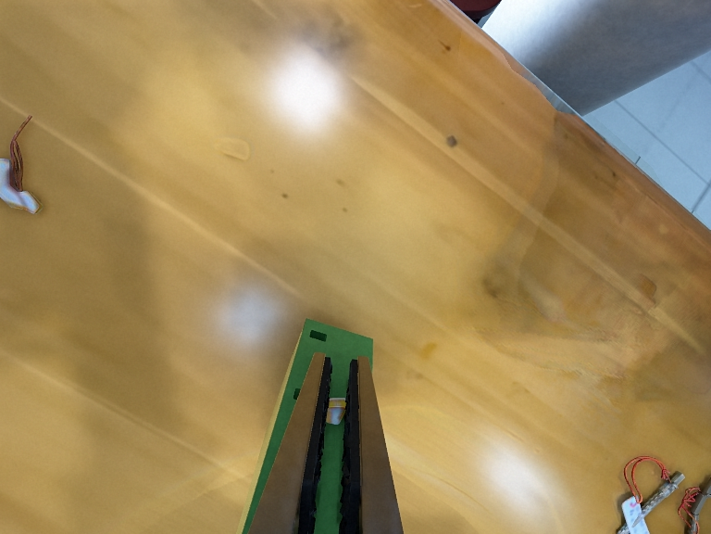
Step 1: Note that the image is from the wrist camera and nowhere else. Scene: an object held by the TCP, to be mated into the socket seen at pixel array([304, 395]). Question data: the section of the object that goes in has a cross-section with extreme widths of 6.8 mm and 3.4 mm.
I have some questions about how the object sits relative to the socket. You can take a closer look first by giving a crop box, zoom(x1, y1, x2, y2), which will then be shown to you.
zoom(280, 370, 420, 510)
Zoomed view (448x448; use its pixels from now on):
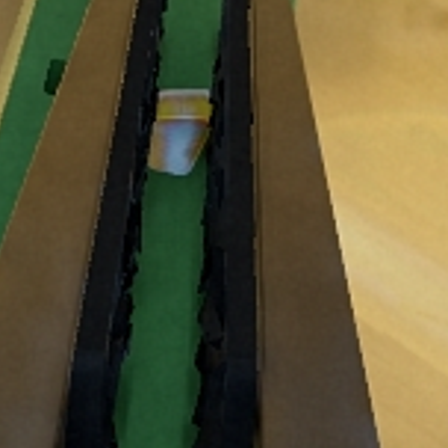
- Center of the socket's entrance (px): [78, 83]
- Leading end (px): [168, 164]
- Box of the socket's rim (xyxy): [42, 57, 113, 110]
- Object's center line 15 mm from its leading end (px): [188, 101]
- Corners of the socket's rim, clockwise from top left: [51, 57], [113, 74], [106, 110], [42, 92]
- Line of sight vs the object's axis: 26 degrees
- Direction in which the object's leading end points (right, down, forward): [-0.19, 0.77, 0.61]
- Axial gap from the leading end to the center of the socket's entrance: 2 mm
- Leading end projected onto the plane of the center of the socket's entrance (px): [163, 174]
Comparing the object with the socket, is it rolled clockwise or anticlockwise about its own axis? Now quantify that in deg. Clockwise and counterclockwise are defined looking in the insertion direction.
Anticlockwise, 3 degrees
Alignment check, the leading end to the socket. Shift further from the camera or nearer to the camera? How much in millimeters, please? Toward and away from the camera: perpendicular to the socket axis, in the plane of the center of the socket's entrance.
Further, 5 mm
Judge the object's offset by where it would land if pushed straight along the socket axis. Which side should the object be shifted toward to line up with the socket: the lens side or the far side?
the far side
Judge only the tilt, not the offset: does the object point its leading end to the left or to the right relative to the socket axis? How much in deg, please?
Right, 7 degrees
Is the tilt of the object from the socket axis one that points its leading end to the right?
Yes
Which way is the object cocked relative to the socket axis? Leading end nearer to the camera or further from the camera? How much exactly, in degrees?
Further, 7 degrees
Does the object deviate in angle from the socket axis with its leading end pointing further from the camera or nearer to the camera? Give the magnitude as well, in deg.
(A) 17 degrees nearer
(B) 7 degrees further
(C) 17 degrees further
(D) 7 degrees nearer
B
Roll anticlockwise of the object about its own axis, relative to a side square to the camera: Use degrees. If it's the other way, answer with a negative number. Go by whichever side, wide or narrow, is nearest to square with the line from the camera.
12
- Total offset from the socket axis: 15 mm
